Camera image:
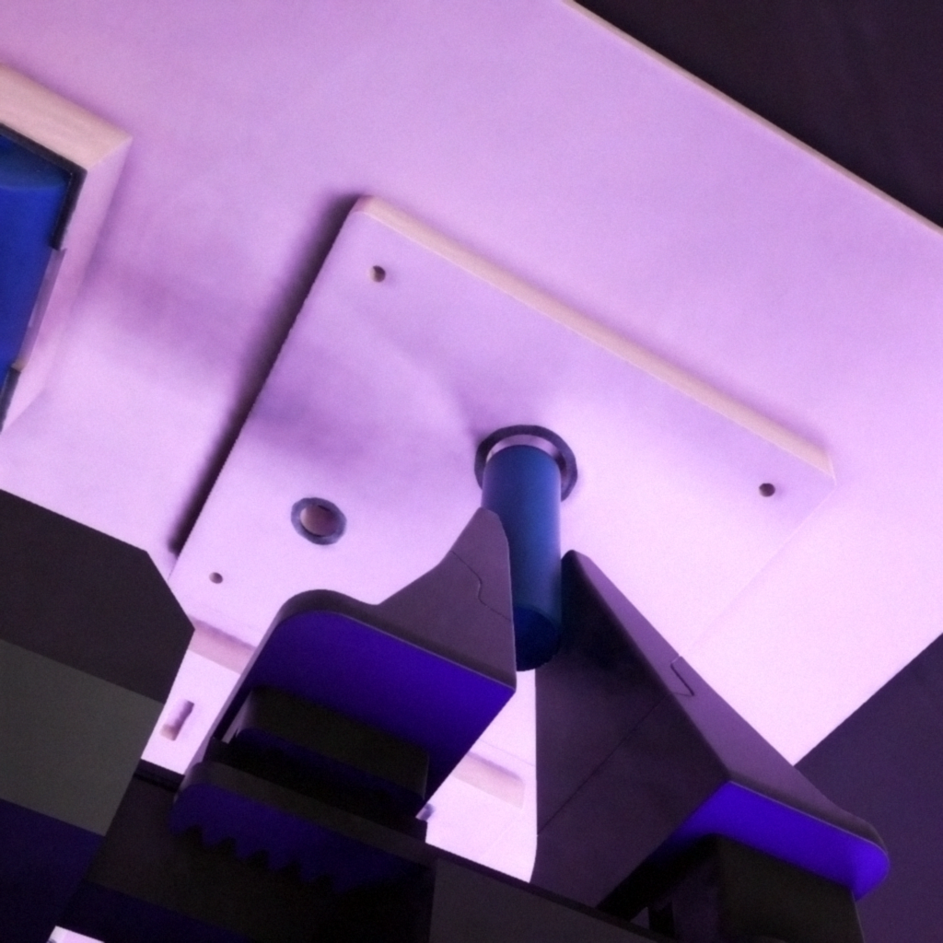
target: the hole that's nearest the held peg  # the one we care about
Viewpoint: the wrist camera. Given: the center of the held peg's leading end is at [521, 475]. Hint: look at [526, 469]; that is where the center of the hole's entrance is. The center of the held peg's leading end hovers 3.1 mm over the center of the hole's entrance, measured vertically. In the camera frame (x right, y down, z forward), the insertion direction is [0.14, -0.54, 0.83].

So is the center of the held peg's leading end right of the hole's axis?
No

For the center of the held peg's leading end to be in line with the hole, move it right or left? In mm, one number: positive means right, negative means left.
1

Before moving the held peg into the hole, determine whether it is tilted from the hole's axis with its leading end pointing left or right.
Left

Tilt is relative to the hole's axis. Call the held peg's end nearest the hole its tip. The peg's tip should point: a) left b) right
b

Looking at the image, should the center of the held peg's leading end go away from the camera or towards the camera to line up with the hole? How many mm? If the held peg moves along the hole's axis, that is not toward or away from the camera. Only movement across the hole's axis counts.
0 mm

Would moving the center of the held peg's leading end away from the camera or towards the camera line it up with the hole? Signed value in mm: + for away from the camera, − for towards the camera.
0
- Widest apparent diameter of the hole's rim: 81 px
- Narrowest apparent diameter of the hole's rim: 68 px
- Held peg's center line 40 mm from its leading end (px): [516, 603]
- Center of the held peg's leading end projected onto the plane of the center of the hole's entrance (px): [523, 467]
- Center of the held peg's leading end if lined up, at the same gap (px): [524, 477]
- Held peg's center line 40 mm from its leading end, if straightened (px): [498, 599]
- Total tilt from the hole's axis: 5 degrees
